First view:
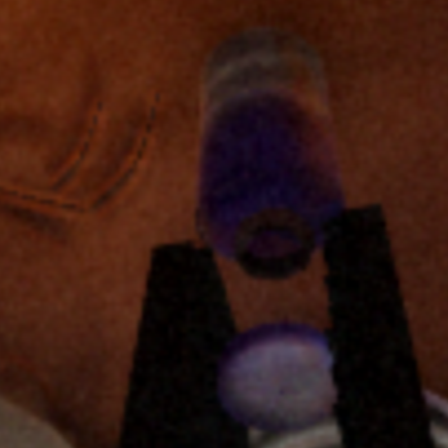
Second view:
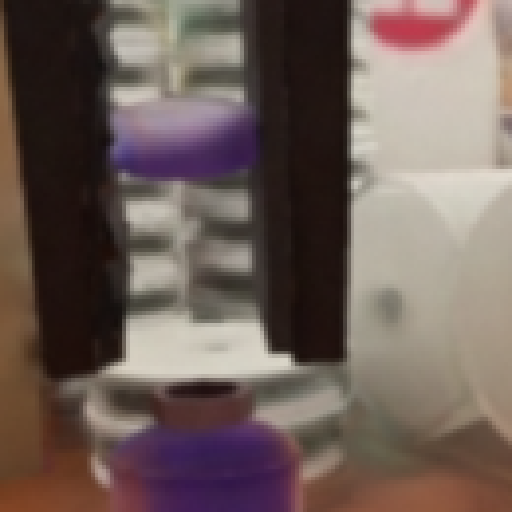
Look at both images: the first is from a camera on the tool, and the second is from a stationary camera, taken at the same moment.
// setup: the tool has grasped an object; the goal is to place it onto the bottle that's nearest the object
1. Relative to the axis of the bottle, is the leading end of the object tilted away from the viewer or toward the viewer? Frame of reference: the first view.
away

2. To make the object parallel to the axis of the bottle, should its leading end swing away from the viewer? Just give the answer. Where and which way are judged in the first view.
no

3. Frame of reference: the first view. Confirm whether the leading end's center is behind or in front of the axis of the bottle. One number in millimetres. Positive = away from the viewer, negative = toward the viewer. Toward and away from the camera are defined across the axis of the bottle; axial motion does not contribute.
-7

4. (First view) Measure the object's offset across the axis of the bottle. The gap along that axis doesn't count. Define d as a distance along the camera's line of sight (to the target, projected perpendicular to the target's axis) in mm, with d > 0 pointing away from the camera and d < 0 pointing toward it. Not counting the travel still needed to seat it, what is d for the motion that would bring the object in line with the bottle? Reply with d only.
7
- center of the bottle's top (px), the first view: (274, 252)
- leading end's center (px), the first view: (280, 362)
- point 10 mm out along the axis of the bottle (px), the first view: (277, 296)
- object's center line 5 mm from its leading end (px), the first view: (280, 383)
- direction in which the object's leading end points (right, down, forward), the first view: [0.01, -0.33, 0.94]
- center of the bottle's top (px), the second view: (202, 389)
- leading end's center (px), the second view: (184, 165)
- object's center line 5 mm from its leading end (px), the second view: (182, 125)
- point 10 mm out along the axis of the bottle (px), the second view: (198, 314)
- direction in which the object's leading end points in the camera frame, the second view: [0.08, 0.95, 0.30]
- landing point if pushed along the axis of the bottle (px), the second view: (197, 401)
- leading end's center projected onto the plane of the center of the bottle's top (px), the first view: (270, 224)

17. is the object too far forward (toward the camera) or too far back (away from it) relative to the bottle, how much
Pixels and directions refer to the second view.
too far forward, 6 mm

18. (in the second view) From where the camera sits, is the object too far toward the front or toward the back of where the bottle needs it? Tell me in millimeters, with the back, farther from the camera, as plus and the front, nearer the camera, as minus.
-6 mm

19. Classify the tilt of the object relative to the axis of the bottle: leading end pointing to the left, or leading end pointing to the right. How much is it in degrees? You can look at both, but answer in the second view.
left, 0.2 degrees
